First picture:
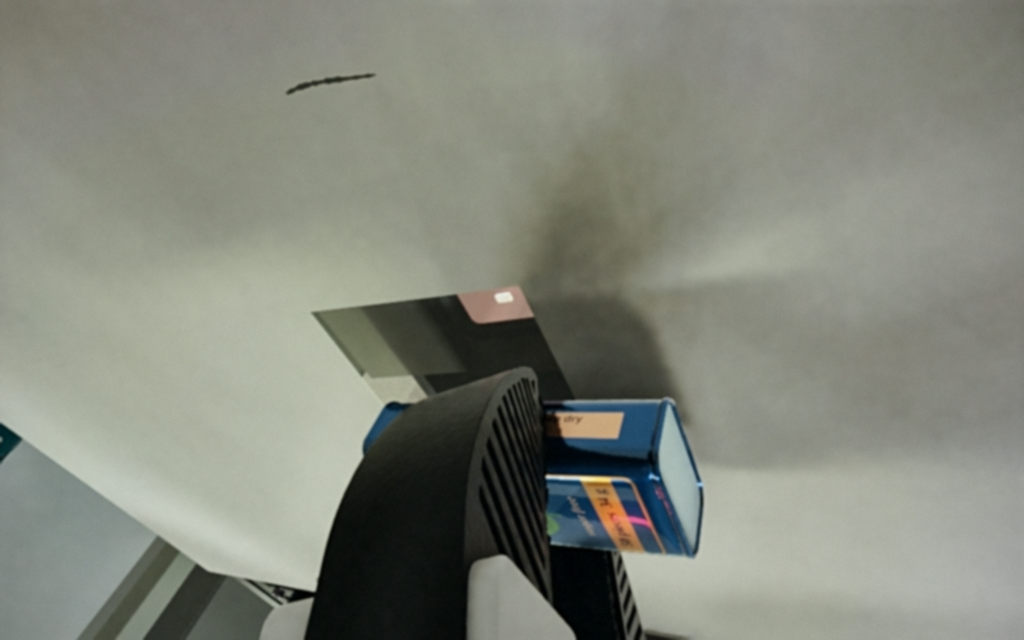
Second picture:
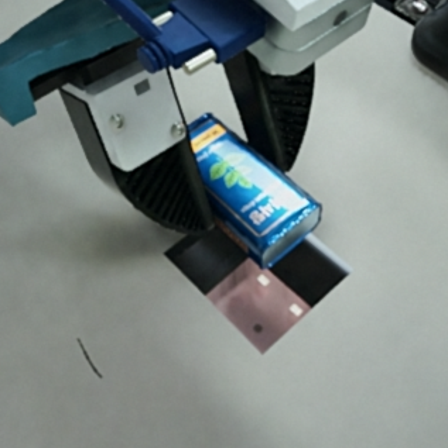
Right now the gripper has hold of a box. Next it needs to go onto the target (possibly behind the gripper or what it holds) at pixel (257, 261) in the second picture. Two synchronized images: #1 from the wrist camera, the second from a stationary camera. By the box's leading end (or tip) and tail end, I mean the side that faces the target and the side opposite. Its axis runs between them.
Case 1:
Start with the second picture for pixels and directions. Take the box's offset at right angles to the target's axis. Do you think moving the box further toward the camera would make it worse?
No

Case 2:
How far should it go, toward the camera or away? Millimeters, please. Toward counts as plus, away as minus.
+28.6 mm

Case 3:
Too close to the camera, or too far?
Too far.

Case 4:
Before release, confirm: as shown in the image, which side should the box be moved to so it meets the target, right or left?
Right

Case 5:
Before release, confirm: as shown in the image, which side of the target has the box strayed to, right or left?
Left
